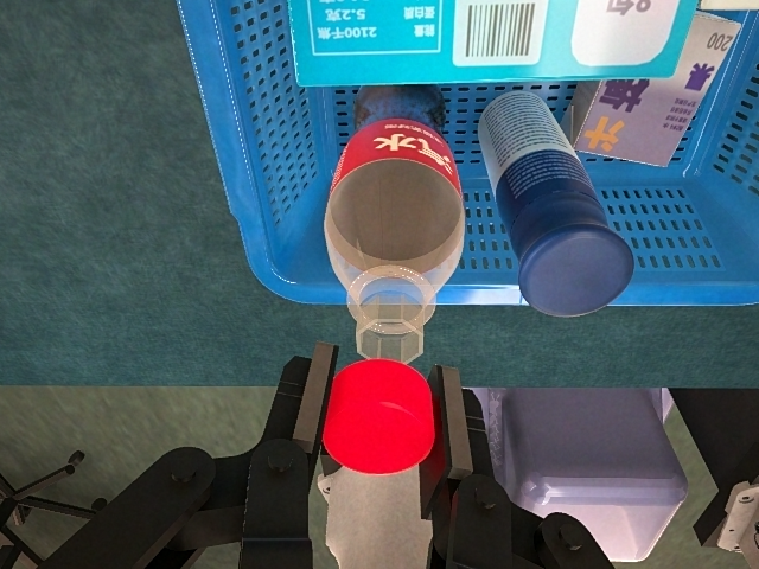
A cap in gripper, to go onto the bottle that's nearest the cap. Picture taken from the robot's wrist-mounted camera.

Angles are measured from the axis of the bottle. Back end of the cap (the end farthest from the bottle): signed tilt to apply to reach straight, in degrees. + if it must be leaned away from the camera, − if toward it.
6°
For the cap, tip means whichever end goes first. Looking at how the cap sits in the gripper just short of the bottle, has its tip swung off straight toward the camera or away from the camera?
Its tip has swung 6° away from the camera.
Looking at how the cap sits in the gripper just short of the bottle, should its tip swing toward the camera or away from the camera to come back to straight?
Its tip should swing 6° toward the camera.
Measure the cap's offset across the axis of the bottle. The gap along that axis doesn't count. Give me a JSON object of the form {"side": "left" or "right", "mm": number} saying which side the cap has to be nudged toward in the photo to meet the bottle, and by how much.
{"side": "right", "mm": 2.4}
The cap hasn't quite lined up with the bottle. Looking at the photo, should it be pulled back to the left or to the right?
It should be pulled back to the right.
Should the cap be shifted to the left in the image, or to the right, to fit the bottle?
It should be shifted to the right.
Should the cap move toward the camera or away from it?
away
